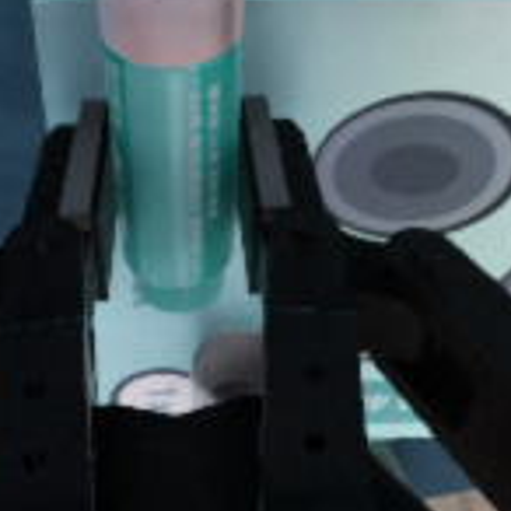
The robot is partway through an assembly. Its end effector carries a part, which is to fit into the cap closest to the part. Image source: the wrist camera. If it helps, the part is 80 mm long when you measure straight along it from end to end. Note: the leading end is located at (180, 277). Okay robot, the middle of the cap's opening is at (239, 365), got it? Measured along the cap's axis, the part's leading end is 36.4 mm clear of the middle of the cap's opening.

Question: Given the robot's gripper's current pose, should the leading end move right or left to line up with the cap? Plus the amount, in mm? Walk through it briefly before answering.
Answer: Leading end at (180, 277), cap at (239, 365)
Gap along the axis ≈ 36.4 mm
Pushed straight in, it lands at (182, 375)
Its miss has a component of 56.9 px left
Scale that way ≈ 3.82 px/mm
Offset = 56.9 / 3.82 = 14.9 mm
Answer: Right, 14.9 mm
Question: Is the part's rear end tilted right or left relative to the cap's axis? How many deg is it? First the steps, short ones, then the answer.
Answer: Leading end at (180, 277)
50 mm back along its center line: (174, 101)
If it were straight, that would be at (176, 98)
The difference has a component of 1.4 px left
At about 5.14 px/mm, that's 1.4 / 5.14 = 0.3 mm
Its rear end leans asin(0.3 / 50) = 0° that way
Answer: 0°
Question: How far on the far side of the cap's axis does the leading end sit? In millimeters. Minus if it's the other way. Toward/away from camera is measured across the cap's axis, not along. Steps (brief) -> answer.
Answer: Leading end at (180, 277), cap at (239, 365)
Gap along the axis ≈ 36.4 mm
Pushed straight in, it lands at (182, 375)
Its miss has a component of 9.2 px toward the camera
Scale that way ≈ 3.3 px/mm
Offset = 9.2 / 3.3 = 2.8 mm
Answer: -2.8
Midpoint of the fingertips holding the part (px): (176, 150)
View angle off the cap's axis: 36°
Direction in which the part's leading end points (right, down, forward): [-0.03, 0.83, 0.56]
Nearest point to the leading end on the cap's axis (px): (243, 268)
